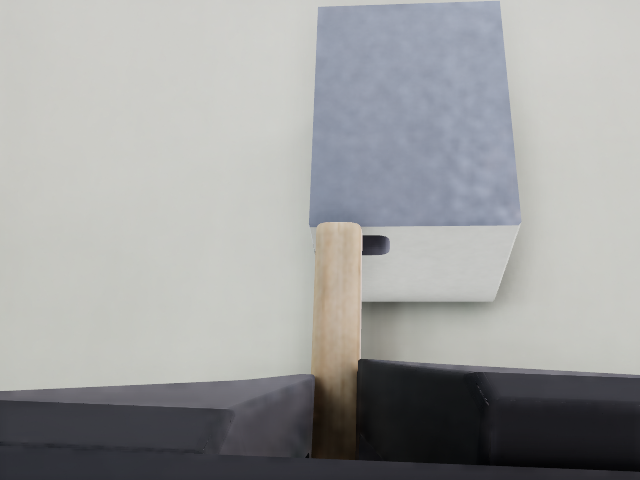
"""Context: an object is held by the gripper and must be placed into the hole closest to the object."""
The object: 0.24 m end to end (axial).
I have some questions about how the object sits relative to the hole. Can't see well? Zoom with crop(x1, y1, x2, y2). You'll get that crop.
crop(220, 170, 440, 390)
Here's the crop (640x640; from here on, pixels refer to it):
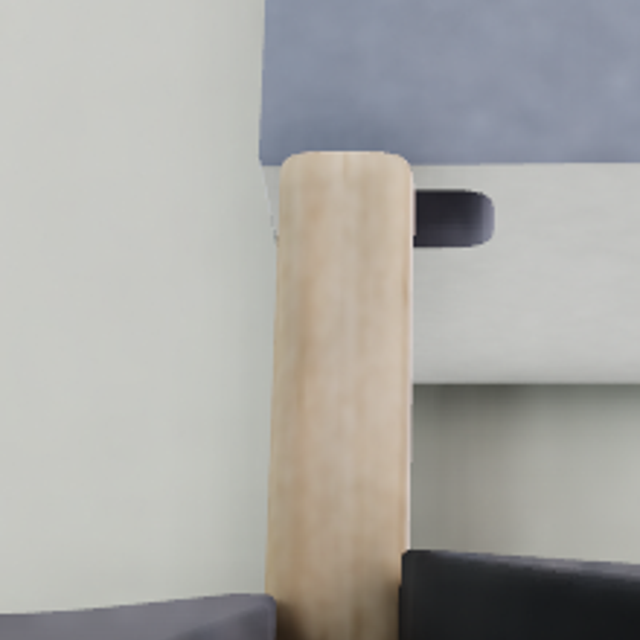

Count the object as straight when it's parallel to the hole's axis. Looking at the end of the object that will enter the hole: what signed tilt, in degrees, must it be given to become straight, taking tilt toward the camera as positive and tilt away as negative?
-4.2°

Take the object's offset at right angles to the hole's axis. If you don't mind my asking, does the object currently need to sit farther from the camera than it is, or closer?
farther

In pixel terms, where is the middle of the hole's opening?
[426, 219]

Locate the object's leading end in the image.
[347, 173]

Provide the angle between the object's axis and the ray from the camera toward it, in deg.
67.3

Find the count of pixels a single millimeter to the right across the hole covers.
16.5

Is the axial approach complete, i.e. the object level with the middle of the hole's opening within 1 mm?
yes

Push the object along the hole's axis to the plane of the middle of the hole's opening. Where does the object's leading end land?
[348, 163]

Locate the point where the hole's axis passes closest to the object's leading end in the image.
[426, 229]

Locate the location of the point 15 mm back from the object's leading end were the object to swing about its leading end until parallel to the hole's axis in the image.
[342, 417]
